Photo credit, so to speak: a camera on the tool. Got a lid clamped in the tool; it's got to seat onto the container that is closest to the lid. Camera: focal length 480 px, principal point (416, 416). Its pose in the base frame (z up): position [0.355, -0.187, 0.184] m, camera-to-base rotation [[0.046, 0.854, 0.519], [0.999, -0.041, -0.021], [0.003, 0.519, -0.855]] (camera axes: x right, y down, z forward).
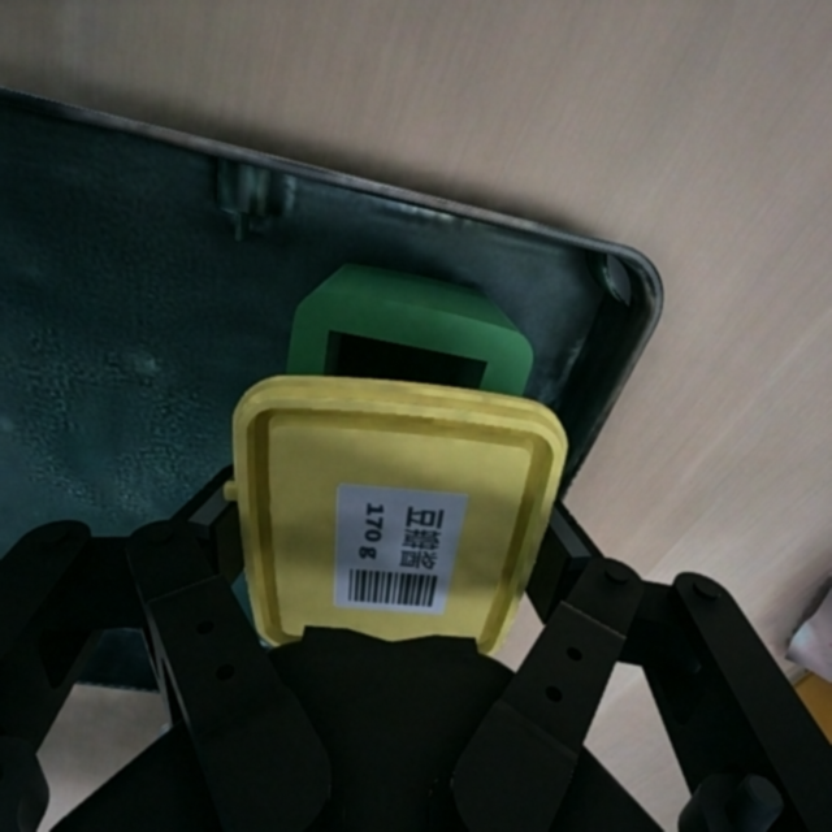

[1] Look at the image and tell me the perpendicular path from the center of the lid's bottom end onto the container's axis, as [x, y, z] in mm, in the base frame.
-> [-6.7, 1.5, 0.0]
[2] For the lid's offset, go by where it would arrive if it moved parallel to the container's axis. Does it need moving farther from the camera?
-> No.
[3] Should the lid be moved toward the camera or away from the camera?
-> toward the camera
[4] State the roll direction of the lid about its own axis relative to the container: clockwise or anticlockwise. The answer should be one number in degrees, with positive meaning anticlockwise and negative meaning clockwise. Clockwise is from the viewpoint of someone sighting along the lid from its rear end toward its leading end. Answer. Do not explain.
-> 7.8
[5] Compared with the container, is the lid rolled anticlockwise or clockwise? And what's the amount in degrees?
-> Anticlockwise, 7.8°
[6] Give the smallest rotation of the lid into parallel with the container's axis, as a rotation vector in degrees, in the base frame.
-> [0, 0, 0]
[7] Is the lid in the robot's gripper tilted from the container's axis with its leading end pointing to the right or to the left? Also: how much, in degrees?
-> Right, 0.5°
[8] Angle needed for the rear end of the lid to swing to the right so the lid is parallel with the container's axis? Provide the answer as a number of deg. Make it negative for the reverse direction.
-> 0.5
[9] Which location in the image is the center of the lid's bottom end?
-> (385, 534)
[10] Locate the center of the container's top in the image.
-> (394, 436)
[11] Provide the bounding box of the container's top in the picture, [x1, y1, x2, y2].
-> [268, 275, 552, 550]
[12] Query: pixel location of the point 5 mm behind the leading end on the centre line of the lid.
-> (384, 549)
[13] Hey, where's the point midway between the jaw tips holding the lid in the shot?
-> (394, 476)
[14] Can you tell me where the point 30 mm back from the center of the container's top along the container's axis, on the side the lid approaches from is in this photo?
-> (390, 502)
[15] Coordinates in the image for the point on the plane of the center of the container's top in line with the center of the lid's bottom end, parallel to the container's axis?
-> (391, 454)
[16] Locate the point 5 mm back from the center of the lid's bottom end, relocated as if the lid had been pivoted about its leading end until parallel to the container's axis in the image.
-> (384, 549)
